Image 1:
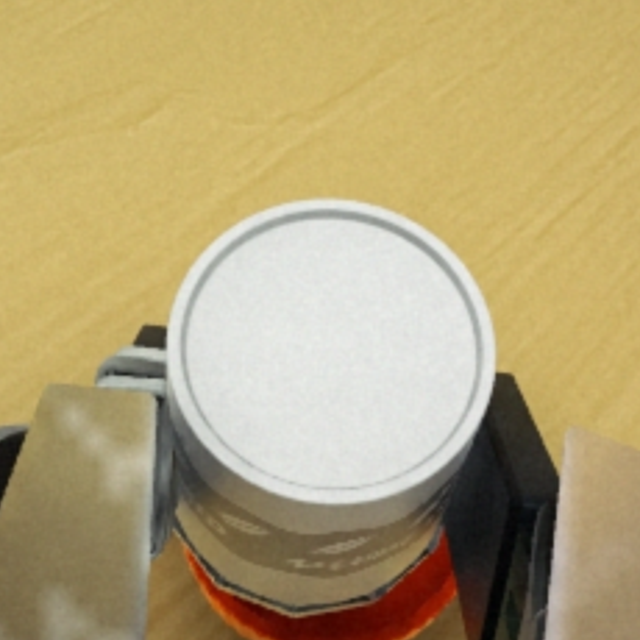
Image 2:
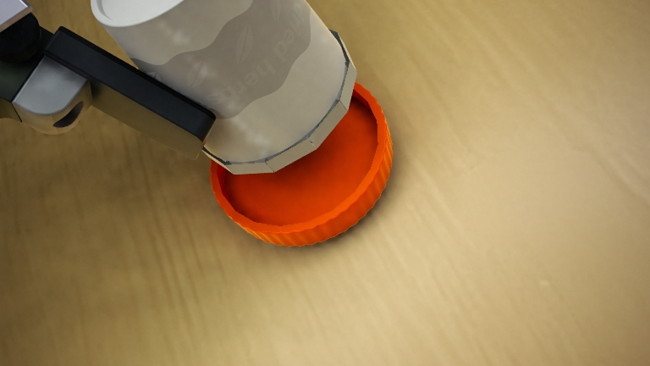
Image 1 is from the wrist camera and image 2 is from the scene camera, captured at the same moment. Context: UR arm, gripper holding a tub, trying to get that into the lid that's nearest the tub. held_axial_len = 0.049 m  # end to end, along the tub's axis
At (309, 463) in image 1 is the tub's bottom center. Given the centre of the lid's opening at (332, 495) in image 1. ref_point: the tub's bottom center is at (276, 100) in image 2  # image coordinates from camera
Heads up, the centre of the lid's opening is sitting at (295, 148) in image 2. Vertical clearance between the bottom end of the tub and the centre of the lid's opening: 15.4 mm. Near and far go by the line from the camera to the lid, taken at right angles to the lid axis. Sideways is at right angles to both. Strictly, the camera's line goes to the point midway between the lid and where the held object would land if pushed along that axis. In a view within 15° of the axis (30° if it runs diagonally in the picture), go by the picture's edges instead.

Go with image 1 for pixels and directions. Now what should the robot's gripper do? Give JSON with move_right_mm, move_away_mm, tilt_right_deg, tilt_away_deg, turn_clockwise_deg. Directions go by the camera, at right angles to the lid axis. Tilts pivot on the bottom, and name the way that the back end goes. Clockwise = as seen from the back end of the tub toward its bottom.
{"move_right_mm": 4.5, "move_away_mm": 2.2, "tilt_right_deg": -1, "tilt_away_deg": 8, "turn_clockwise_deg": 0}
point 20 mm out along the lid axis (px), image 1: (343, 444)
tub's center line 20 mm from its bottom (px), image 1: (317, 423)
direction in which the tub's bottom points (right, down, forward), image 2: [0.43, 0.51, 0.74]
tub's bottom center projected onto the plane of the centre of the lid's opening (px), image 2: (297, 132)
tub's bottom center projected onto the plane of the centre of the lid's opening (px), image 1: (303, 502)
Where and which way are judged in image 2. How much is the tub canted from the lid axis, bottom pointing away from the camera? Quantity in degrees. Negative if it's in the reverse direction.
-7
